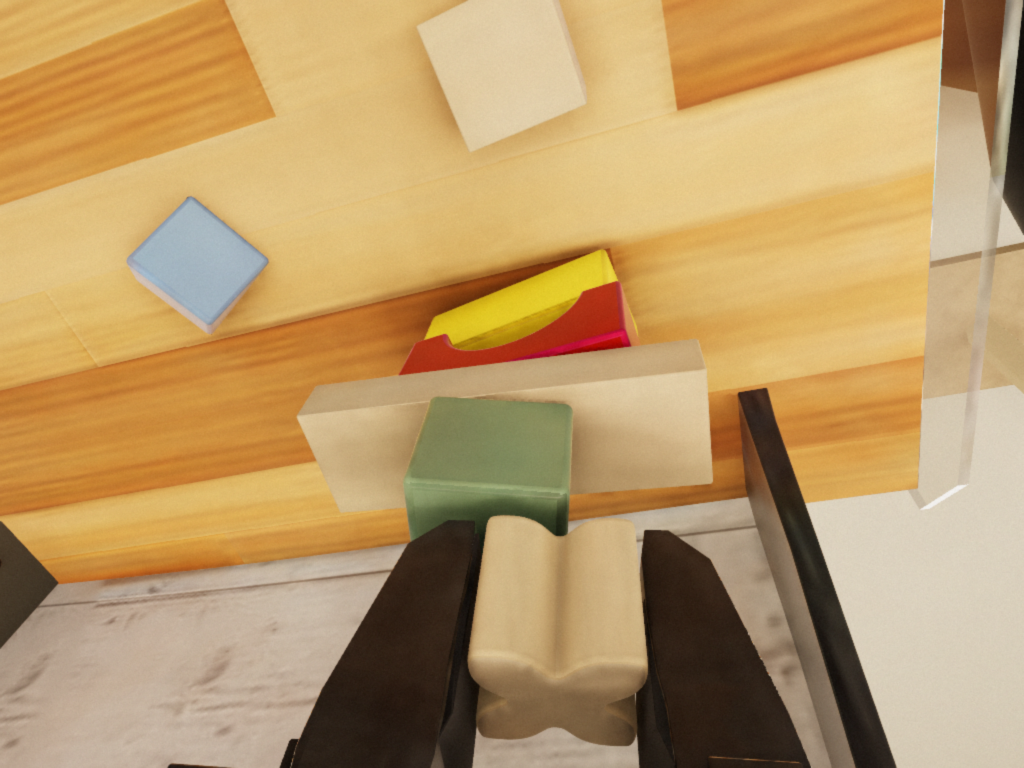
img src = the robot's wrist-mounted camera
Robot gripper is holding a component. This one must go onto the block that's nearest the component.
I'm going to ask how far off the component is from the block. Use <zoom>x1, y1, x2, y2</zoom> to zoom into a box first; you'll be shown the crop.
<zoom>190, 208, 750, 768</zoom>
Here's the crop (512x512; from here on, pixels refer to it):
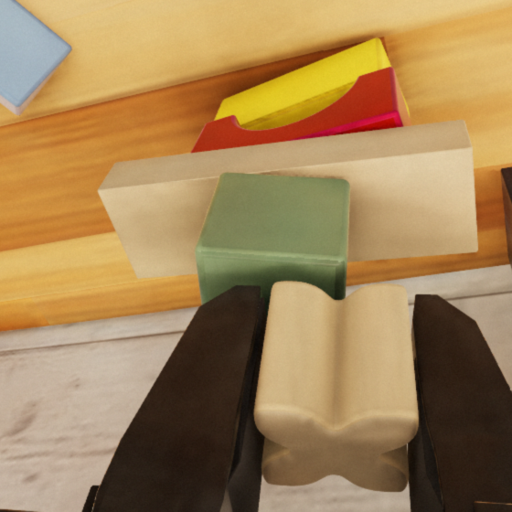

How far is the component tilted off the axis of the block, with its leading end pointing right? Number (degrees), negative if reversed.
-1.5

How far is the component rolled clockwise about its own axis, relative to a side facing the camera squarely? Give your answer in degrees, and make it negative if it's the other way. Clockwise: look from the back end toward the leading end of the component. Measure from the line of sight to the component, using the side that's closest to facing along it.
-0.4

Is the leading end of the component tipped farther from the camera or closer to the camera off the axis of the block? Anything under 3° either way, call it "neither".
Closer

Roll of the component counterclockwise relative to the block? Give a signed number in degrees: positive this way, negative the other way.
1.3

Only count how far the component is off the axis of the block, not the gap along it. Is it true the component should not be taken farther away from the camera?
No

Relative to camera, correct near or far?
Far

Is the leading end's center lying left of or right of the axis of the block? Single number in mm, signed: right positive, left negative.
13.1

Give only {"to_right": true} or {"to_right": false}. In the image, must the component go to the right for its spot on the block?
{"to_right": false}
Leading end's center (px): (338, 322)
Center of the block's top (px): (271, 312)
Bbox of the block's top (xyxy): [193, 252, 347, 365]
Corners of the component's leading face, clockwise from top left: (270, 276), (408, 281), (398, 363), (277, 357)
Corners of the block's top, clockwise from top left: (193, 252), (347, 262), (341, 365), (206, 355)
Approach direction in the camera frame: [0.10, -0.53, 0.84]
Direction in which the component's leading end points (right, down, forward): [0.08, -0.60, 0.79]
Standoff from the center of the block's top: 3.0 mm
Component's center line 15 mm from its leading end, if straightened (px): (334, 390)
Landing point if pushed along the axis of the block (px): (338, 310)
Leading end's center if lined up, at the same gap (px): (269, 323)
